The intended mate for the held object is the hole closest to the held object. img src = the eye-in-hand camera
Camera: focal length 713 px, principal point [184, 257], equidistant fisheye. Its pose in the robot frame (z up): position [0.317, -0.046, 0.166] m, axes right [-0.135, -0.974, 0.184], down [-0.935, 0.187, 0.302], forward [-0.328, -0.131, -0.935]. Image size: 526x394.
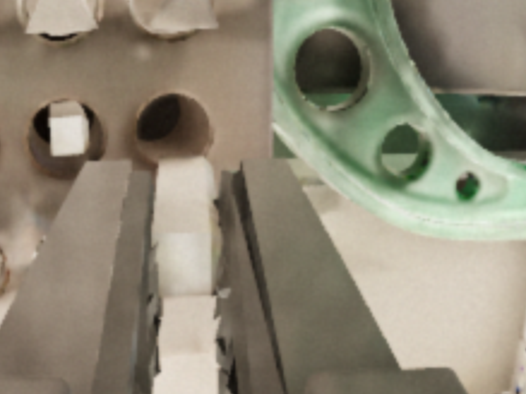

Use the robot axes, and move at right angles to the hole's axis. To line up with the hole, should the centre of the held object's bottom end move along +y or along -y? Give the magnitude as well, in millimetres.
-y, 3.8 mm
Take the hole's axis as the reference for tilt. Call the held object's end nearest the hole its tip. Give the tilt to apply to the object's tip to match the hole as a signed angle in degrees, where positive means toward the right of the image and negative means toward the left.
-10°
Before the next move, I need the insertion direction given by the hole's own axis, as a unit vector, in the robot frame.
[0.00, 0.00, -1.00]
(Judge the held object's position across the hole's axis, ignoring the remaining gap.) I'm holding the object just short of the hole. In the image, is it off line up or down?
down
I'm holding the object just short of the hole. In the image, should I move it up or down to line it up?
up
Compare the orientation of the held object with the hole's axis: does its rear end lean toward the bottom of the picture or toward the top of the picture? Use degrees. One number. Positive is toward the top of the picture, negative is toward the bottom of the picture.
-6
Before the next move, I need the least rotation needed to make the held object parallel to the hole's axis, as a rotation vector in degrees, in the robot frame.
[11, 5, 0]
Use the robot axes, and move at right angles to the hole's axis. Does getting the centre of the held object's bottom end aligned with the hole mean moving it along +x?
Yes
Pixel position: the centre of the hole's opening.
[173, 130]
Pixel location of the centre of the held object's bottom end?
[186, 180]
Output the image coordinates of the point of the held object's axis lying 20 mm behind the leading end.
[186, 248]
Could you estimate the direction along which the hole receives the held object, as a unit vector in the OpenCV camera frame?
[-0.18, -0.30, 0.94]
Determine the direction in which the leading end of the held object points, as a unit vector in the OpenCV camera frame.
[0.00, -0.41, 0.91]
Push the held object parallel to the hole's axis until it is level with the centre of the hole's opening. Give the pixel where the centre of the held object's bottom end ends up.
[151, 142]
